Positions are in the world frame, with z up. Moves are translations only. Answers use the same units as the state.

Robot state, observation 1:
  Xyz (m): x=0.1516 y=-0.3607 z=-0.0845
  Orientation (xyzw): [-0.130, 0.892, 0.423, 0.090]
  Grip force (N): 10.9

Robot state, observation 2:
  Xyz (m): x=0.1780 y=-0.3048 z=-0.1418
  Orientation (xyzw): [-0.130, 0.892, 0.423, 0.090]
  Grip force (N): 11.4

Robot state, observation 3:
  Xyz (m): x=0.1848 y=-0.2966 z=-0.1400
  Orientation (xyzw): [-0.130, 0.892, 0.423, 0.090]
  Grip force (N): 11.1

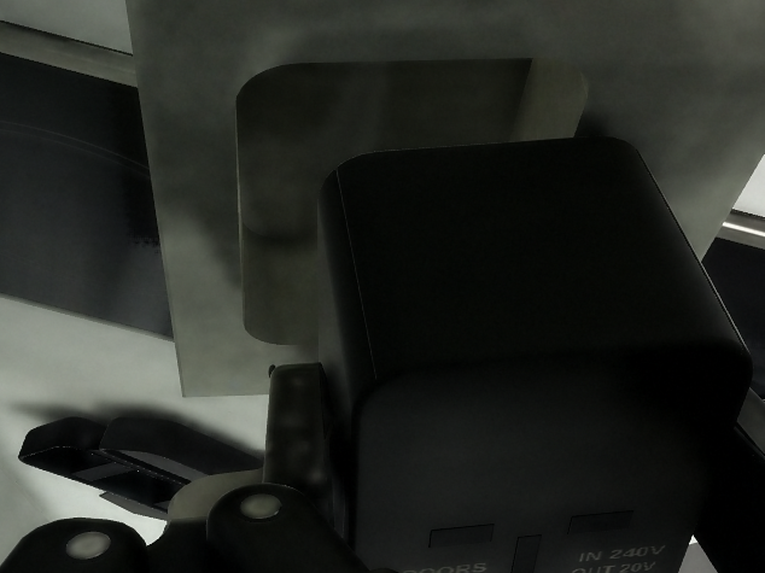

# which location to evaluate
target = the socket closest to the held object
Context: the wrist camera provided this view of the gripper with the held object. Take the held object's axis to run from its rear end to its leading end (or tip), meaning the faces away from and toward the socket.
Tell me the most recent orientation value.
[-0.130, 0.892, 0.423, 0.090]
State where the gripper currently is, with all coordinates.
x=0.1848 y=-0.2966 z=-0.1400
